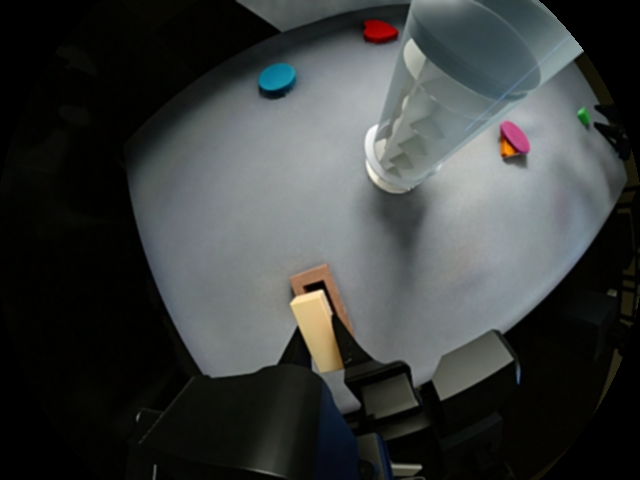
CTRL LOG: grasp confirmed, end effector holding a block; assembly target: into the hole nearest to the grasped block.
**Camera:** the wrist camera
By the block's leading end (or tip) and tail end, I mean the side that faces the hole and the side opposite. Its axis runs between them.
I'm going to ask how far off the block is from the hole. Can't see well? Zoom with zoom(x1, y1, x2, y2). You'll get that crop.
zoom(250, 230, 430, 410)
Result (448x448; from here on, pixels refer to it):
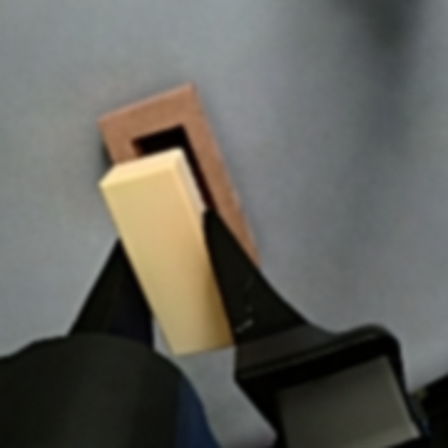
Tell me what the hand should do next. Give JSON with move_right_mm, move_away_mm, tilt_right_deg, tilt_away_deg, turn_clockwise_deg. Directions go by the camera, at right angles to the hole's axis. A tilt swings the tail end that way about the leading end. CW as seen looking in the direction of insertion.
{"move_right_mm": -4.8, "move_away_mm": 12.7, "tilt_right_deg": 0, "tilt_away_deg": 2, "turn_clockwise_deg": -1}
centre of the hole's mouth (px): (181,193)
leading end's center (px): (182,241)
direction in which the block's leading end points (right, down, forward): [0.10, 0.02, 0.99]
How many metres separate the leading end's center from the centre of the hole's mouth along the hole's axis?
Hard to tell at this size: probably 0.0730 to 0.1000 m. A closer look would help.
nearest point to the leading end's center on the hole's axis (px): (157,272)
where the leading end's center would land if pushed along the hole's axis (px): (198,170)
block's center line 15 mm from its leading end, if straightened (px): (177,261)
